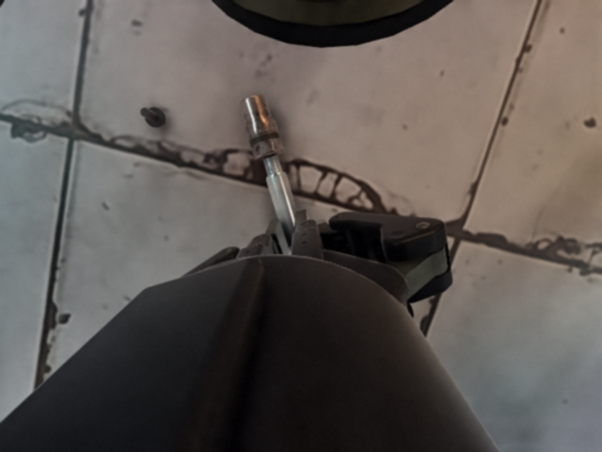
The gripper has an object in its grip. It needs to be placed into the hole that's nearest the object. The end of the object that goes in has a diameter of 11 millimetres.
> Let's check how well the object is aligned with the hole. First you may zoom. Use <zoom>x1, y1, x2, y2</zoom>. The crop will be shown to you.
<zoom>210, 120, 310, 220</zoom>
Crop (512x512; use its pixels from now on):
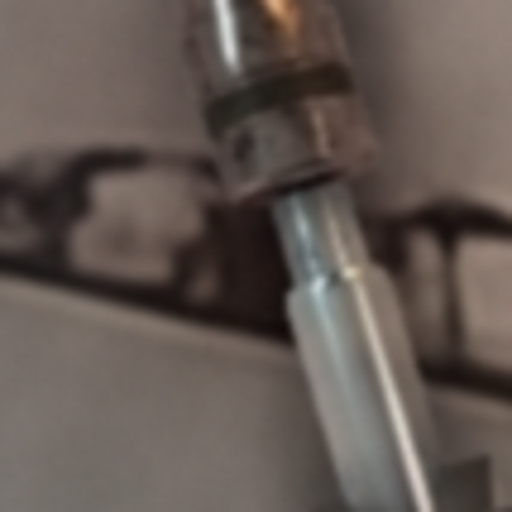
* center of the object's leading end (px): (309, 198)
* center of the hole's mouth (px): (305, 183)
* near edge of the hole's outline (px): (303, 176)
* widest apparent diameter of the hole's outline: 90 px
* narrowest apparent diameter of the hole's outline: 14 px
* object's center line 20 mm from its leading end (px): (351, 336)
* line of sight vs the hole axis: 81°
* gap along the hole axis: 1.7 mm
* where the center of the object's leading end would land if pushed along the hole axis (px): (305, 186)
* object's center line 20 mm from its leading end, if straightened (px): (353, 336)
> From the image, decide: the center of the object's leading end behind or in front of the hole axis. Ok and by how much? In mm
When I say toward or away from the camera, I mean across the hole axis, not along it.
Hard to tell from this view: probably between 12.0 mm in front and 6.0 mm behind. A closer look or another angle would help.
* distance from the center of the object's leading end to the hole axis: 2.3 mm
